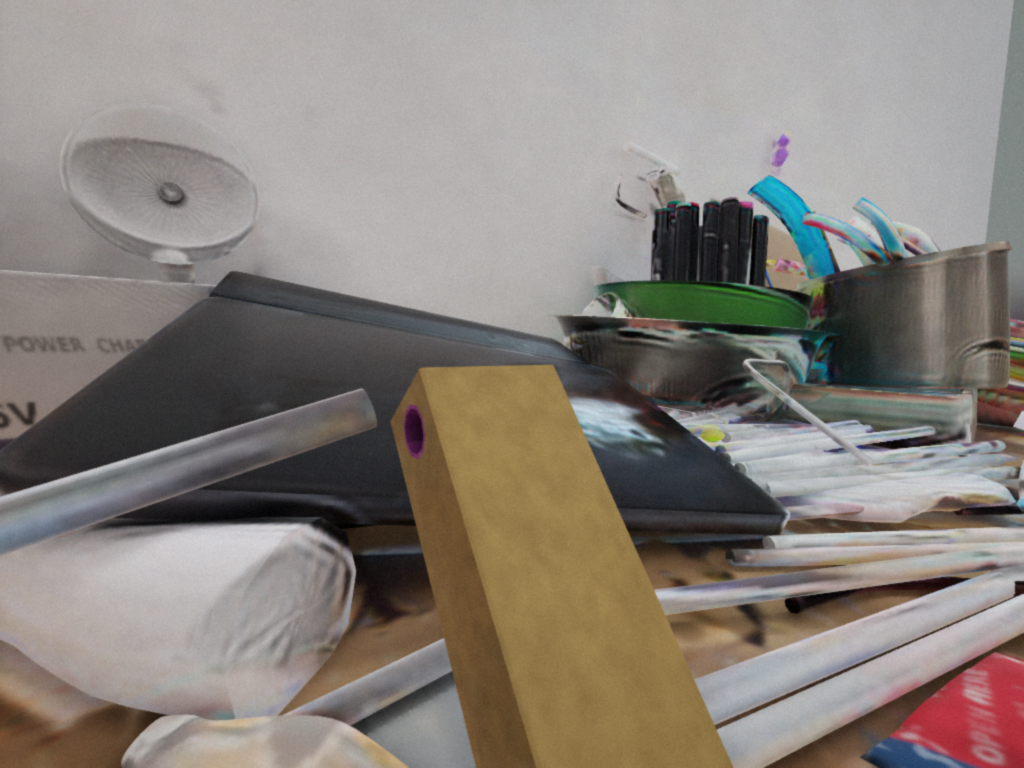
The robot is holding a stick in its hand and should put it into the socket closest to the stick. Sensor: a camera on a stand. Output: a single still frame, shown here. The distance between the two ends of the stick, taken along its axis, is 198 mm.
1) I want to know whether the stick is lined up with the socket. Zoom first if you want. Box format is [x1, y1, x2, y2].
[160, 230, 520, 590]
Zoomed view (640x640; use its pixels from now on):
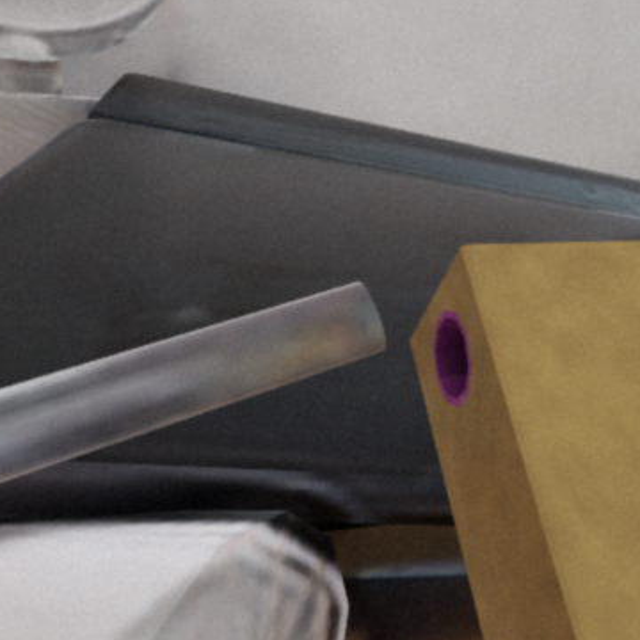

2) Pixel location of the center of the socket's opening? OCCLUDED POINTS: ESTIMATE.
(451, 358)

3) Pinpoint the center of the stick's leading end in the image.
(372, 315)

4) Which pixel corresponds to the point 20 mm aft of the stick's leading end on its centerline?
(142, 389)

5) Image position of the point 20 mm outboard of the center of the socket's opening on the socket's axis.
(227, 381)

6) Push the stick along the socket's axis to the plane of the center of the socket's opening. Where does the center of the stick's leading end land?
(439, 310)

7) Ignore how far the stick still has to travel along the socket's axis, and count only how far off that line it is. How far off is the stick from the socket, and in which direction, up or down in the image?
5 mm up

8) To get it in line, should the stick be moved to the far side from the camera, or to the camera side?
To the camera side, 2 mm.

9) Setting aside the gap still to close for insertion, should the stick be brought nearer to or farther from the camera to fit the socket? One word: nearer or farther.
nearer

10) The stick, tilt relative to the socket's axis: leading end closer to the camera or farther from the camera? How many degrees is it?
closer, 6.2°
